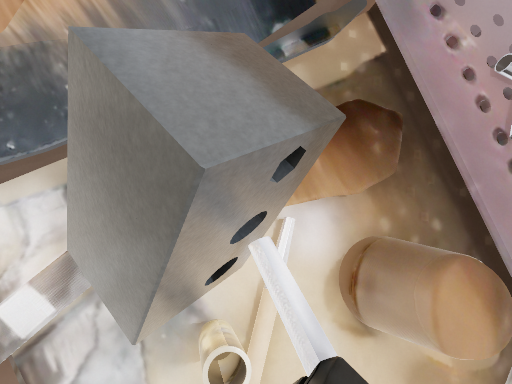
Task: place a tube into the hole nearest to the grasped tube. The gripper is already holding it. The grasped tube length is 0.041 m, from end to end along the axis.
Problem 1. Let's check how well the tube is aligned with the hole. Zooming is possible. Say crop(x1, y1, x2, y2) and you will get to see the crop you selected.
crop(170, 160, 380, 370)
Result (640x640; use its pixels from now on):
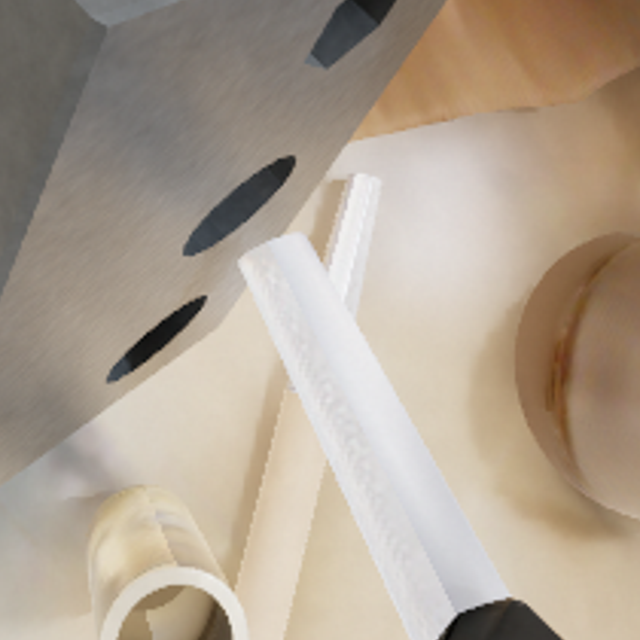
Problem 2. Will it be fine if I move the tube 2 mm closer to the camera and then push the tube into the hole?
Not yet. Tilt the tube's rear end 15.0 deg right and 8.2 deg farther from the camera, pivoting on its leading end. Then make that move, and push it straight in.
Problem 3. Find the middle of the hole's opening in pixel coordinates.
(241, 205)
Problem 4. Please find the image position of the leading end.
(271, 247)
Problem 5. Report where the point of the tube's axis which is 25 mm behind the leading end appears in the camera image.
(427, 550)
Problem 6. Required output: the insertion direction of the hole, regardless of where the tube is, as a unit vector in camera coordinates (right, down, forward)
[-0.67, -0.68, 0.30]
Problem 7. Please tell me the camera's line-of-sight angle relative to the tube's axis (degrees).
72.0 deg
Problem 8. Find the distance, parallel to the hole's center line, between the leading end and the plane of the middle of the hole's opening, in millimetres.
4 mm
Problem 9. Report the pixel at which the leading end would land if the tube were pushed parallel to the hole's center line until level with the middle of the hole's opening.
(240, 214)
